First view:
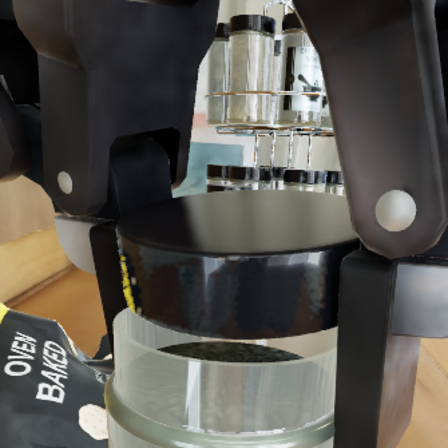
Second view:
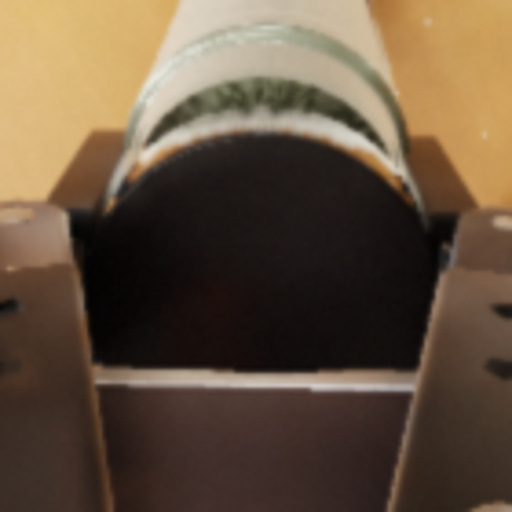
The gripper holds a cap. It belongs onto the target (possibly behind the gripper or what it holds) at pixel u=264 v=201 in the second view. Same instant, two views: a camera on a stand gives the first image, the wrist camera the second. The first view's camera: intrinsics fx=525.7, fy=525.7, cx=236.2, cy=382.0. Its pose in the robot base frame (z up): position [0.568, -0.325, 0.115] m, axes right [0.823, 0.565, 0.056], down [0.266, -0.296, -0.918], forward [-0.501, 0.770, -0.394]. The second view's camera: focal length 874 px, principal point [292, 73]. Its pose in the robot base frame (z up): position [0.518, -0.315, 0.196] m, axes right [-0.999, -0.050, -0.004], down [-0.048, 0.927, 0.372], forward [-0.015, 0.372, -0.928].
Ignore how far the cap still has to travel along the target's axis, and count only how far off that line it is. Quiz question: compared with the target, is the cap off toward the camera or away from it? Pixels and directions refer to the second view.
Away from it

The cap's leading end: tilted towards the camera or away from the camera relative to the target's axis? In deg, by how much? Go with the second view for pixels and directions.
9° away

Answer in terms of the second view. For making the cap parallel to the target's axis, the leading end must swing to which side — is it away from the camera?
no
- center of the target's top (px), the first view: [232, 323]
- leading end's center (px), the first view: [252, 285]
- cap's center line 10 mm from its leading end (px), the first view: [251, 228]
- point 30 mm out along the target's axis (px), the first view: [243, 129]
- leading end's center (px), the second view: [264, 261]
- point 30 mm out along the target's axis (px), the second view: [254, 342]
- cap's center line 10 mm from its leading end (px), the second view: [261, 296]
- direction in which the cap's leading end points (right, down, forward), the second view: [0.00, -0.23, 0.97]
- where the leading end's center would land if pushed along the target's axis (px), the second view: [265, 240]
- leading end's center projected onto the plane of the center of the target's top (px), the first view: [250, 315]

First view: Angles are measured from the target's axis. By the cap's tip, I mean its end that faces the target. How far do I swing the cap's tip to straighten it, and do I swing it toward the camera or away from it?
7°, toward the camera

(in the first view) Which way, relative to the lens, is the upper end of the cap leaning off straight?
Toward the lens

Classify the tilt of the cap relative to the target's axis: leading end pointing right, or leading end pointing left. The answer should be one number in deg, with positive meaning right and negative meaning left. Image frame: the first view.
+5

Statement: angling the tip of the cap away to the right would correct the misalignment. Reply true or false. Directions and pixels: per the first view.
false

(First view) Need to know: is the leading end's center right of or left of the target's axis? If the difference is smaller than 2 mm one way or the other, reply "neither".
right

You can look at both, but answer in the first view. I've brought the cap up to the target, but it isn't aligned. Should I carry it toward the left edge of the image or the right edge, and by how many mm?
The left edge, 3.1 mm
